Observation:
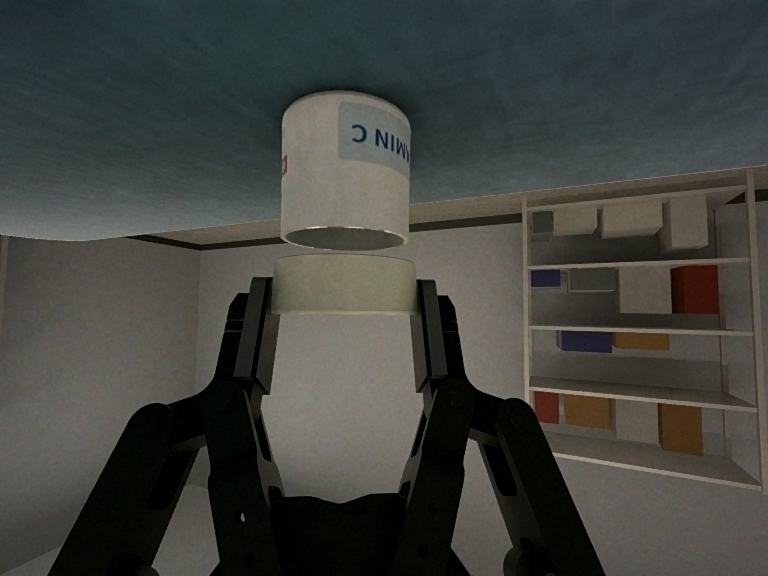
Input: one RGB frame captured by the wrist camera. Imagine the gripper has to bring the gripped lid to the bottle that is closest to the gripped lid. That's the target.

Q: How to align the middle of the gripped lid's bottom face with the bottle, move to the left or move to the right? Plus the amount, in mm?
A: left, 0.4 mm
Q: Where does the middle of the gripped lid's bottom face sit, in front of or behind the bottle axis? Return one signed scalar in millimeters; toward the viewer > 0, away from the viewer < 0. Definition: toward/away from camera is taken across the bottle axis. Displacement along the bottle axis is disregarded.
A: +0.2
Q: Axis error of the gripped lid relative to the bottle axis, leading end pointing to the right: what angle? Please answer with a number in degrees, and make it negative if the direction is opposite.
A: +0.1
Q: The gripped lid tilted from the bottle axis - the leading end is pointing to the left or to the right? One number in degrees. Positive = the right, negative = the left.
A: +0.1
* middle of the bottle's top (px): [345, 240]
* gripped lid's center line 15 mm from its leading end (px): [345, 303]
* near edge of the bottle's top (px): [345, 226]
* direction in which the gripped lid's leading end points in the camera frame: [0.01, -1.00, 0.06]
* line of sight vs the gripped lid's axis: 82.6 deg
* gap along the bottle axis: 9.1 mm
